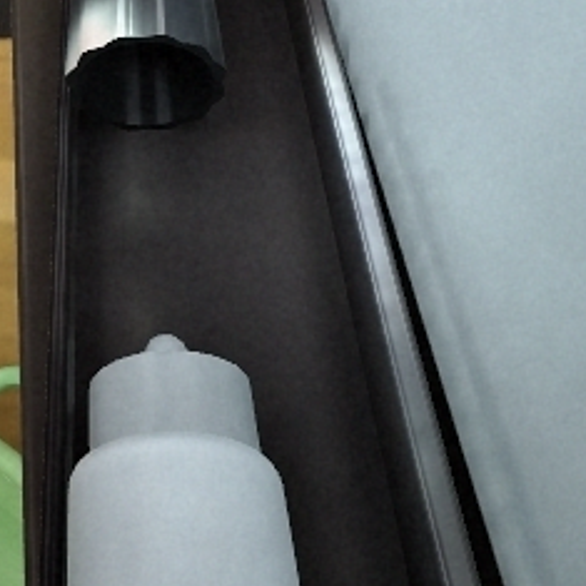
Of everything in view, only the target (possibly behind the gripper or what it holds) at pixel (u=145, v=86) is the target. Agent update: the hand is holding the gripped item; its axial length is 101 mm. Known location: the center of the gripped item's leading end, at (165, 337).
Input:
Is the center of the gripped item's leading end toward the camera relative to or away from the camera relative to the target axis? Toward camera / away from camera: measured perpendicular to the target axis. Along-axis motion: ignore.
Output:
away

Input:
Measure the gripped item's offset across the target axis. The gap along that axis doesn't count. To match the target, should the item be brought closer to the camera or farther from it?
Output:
Closer

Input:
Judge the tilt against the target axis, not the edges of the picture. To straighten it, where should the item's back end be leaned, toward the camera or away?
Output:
It should be leaned away from the camera.

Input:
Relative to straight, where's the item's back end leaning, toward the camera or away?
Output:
It's leaning toward the camera.

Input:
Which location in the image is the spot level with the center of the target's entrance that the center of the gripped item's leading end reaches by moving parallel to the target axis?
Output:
(152, 101)

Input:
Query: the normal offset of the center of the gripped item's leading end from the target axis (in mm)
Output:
3.1 mm
